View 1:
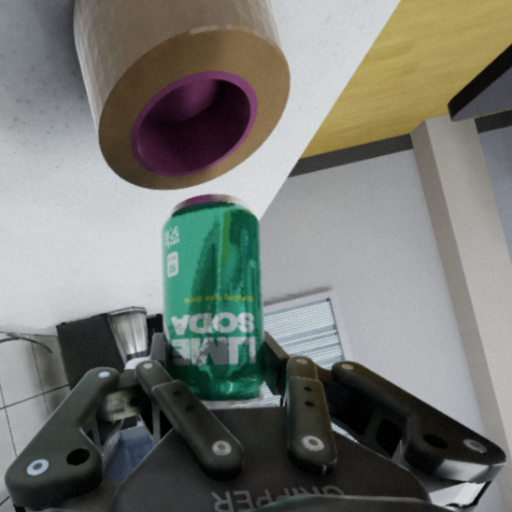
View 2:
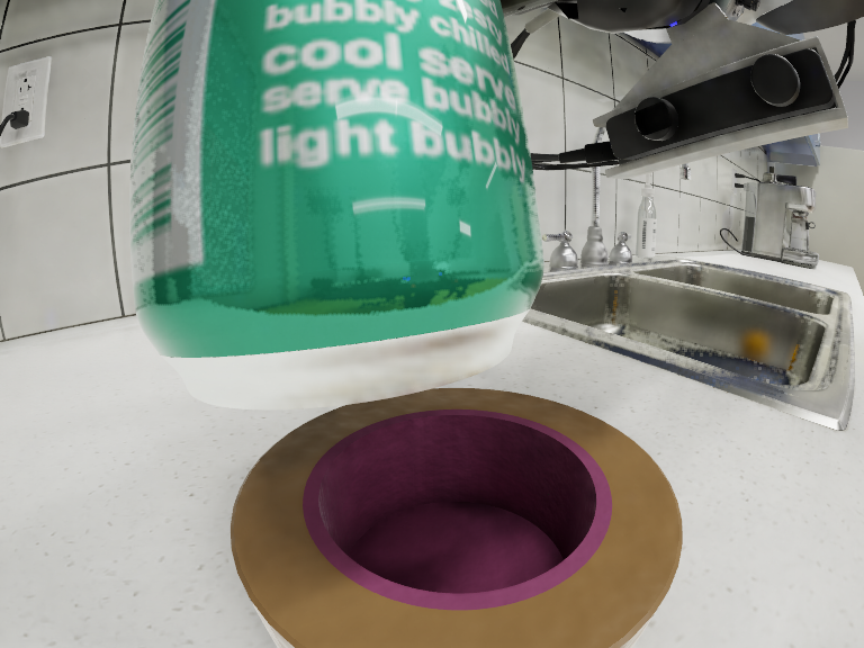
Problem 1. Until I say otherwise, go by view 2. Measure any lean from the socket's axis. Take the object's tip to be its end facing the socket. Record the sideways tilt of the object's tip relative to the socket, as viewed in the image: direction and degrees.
Right, 4°
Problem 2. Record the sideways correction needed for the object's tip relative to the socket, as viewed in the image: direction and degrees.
Left, 4°
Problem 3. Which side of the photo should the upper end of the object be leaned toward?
The right.
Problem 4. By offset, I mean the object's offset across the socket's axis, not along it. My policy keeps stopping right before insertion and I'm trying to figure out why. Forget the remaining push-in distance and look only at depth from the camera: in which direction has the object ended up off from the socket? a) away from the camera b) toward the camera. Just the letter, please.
b
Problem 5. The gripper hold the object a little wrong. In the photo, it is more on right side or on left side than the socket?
Left side
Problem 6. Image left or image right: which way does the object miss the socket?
Image left
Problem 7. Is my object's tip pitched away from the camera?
No.
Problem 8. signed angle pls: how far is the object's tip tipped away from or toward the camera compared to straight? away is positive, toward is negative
-11°
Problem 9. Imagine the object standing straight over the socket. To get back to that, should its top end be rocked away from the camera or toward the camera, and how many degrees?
Toward the camera, 11 degrees.
